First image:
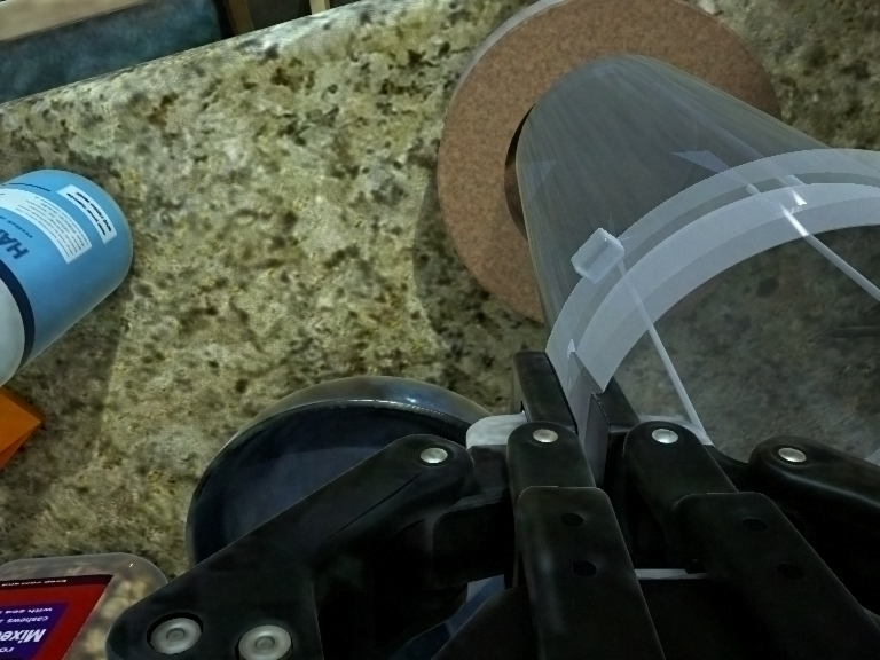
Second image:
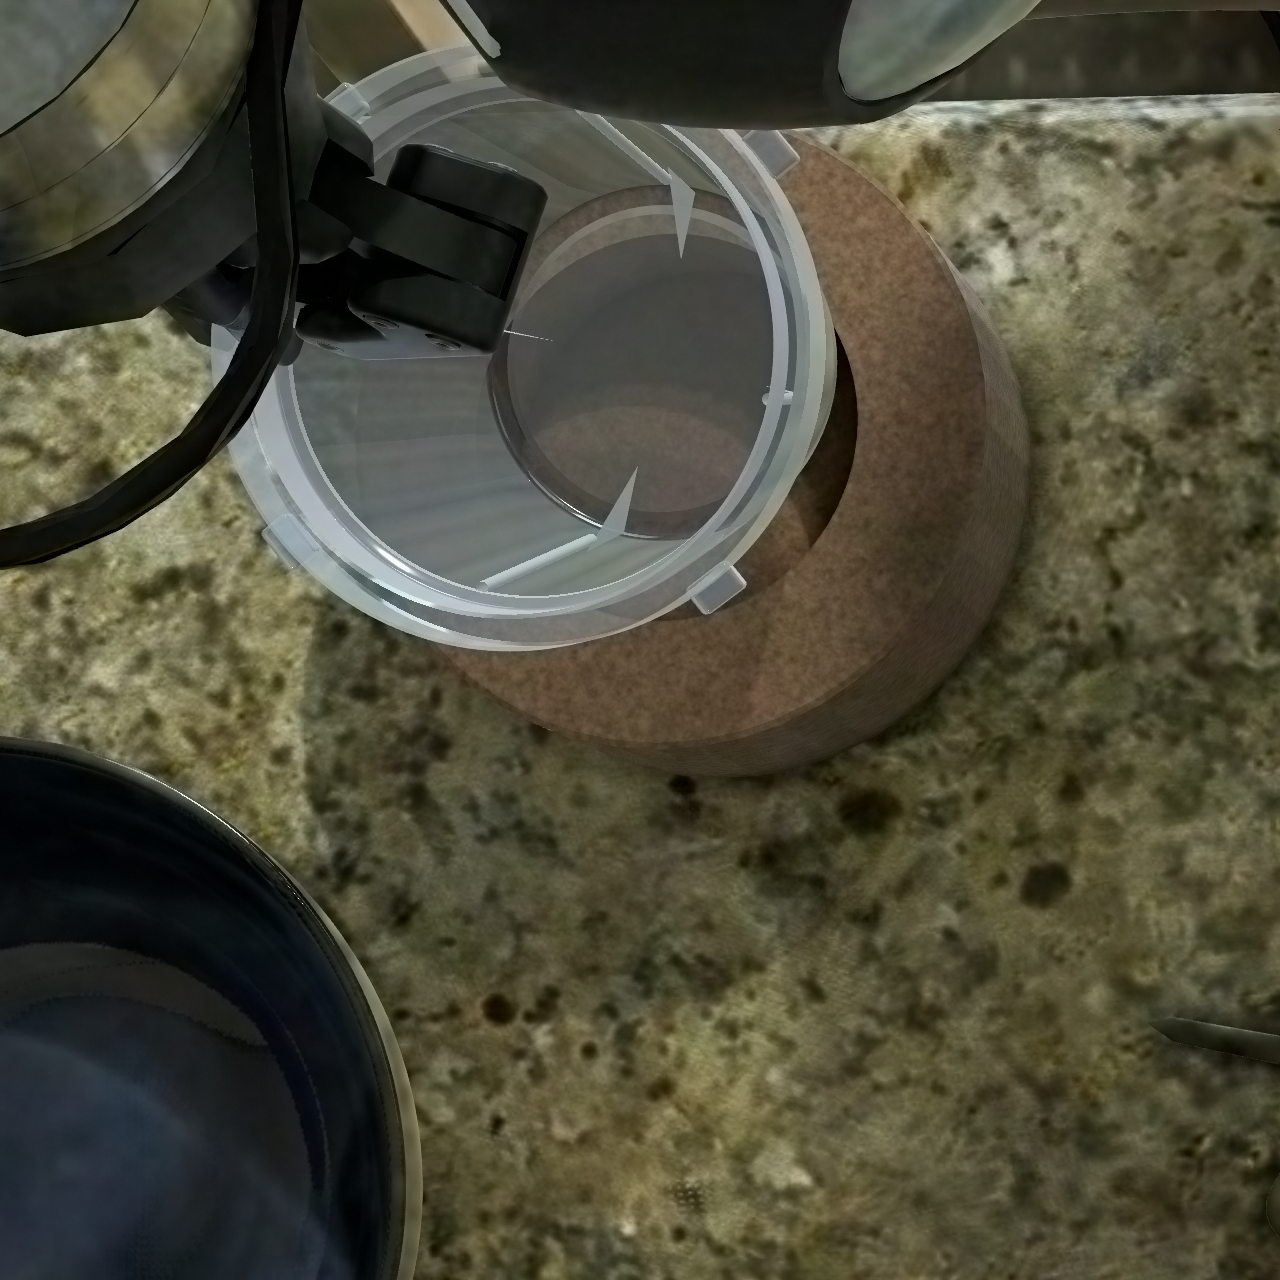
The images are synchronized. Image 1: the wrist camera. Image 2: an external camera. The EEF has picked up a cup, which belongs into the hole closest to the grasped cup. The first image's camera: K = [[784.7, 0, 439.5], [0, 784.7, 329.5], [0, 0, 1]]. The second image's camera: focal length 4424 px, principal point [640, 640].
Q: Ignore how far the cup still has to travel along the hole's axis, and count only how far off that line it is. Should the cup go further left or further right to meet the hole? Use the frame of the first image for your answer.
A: right
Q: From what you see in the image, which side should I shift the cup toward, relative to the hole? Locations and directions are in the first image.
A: The right
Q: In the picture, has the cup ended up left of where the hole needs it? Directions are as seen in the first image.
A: Yes
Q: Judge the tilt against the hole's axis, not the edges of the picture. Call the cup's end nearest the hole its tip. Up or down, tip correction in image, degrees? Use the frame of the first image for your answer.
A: Down 8°
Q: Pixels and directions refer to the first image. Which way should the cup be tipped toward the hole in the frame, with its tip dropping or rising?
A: dropping
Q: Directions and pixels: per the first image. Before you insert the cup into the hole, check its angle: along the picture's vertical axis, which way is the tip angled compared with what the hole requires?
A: Up
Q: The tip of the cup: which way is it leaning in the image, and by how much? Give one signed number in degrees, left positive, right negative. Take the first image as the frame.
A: 6°
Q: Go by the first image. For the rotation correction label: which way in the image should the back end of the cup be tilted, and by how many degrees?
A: Left, 6°
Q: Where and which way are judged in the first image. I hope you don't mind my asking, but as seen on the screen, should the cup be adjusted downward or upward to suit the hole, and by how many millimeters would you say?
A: Downward, 11.1 mm
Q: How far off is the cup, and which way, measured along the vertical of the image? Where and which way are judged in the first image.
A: 11.1 mm toward the top
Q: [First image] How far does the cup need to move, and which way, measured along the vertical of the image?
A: 11.1 mm toward the bottom
